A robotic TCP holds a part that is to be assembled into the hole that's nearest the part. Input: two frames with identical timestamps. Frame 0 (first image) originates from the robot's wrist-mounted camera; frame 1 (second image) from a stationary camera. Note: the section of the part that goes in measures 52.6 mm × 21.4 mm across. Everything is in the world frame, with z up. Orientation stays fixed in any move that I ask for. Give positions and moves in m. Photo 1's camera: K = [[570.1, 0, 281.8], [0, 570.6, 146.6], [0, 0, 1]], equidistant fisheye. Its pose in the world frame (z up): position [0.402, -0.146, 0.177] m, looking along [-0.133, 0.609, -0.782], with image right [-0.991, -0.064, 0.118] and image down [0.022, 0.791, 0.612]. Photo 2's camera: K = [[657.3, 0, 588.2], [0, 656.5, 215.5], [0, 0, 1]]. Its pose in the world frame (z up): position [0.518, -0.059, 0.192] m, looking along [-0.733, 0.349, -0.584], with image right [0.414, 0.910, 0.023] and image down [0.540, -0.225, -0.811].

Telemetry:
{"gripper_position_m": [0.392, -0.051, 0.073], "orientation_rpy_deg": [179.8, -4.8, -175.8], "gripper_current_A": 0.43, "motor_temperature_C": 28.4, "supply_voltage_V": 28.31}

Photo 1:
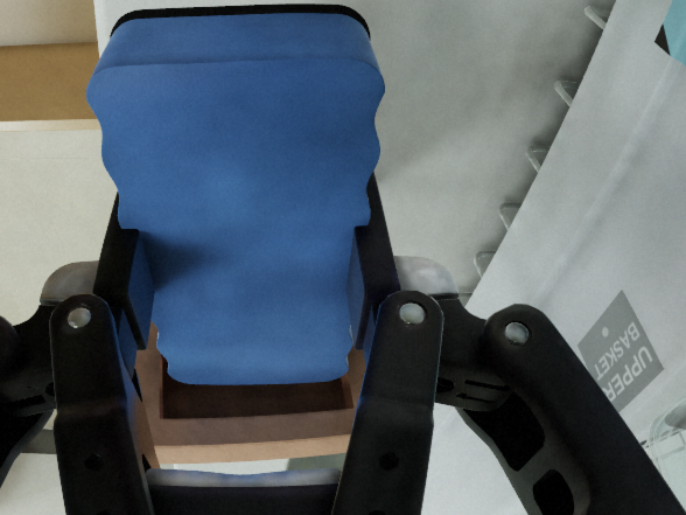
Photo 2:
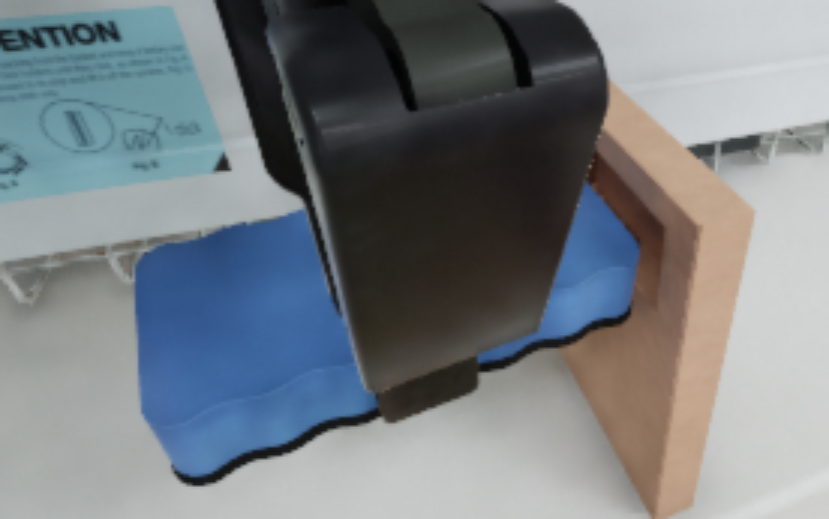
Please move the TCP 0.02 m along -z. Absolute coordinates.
[0.392, -0.051, 0.053]
